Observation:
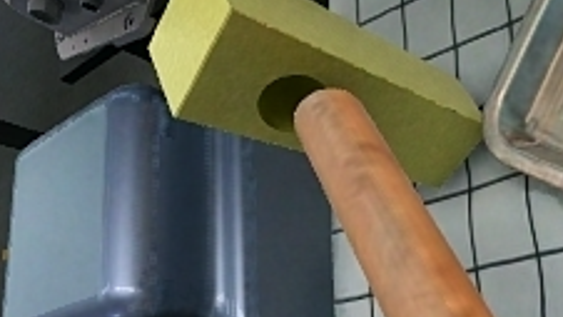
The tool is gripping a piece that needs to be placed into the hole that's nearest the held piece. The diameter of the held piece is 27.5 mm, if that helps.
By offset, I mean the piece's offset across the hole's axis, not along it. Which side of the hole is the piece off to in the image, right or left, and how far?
Right, 9.5 mm
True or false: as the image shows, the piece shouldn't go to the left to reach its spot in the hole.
False
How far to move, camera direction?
4.4 mm away from the camera.
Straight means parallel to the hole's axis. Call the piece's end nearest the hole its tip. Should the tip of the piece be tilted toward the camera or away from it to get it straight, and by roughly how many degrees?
Toward the camera, 9.3°
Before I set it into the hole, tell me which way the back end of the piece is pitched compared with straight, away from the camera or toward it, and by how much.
Toward the camera by 9.3°
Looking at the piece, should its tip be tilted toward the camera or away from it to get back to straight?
toward
